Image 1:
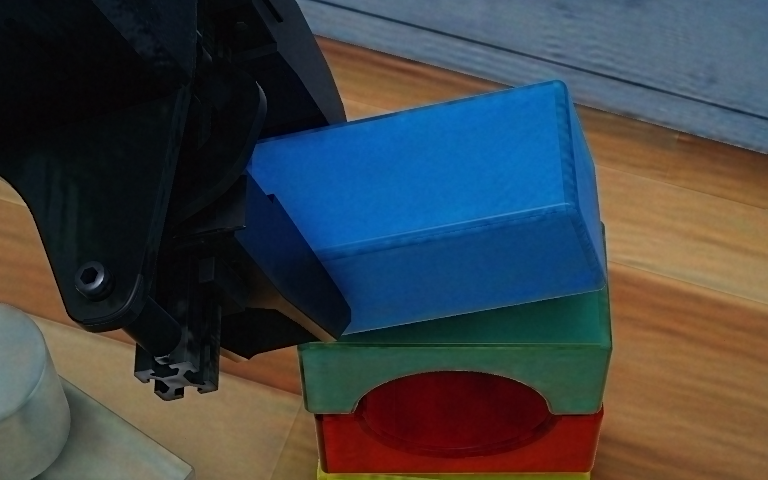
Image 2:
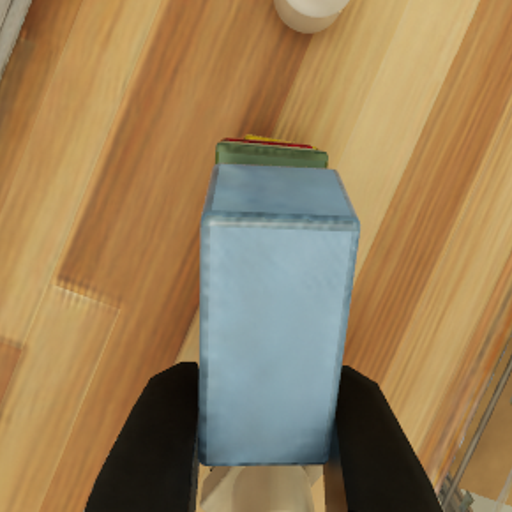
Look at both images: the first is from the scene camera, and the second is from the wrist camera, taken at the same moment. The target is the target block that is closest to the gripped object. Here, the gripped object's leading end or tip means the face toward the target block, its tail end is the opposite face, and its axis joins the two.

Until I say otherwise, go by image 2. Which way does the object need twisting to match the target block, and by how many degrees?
Clockwise, 1.9°
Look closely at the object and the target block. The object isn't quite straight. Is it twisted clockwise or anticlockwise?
anticlockwise
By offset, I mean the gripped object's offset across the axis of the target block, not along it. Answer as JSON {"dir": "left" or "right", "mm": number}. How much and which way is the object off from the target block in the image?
{"dir": "right", "mm": 1}
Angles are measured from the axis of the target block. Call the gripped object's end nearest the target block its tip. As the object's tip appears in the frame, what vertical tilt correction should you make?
Tip tilted down
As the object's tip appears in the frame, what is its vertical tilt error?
Tip tilted up
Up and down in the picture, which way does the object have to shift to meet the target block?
Up
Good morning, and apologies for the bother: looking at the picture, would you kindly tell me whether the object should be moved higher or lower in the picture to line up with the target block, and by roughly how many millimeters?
Higher, by 2 mm
